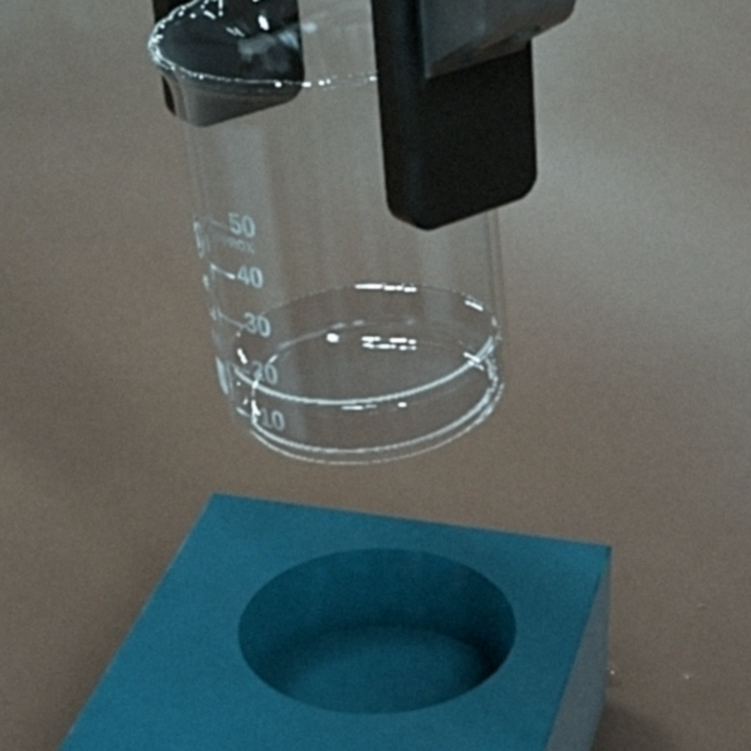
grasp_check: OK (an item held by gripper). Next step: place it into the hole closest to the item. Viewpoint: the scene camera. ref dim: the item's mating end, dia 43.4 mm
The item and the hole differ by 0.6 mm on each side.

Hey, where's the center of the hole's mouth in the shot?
(377, 627)

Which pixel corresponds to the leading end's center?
(371, 407)

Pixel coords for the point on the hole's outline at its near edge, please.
(379, 714)

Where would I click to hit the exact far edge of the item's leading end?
(370, 348)

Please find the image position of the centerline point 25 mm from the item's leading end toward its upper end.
(352, 256)

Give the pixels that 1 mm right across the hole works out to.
6.2

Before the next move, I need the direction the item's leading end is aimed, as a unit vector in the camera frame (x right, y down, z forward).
[0.07, 0.86, 0.50]

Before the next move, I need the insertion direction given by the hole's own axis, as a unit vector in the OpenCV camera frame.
[-0.02, 0.83, 0.55]

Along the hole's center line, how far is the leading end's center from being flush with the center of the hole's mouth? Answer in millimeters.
41.3 mm

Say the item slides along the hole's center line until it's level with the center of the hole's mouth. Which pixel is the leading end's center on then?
(377, 627)

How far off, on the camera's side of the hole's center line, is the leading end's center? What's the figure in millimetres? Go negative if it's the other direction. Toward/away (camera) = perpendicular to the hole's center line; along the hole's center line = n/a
0.0

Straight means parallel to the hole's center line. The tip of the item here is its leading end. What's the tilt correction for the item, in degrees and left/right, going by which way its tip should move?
5° left

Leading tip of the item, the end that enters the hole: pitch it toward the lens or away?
Away

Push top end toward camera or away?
toward
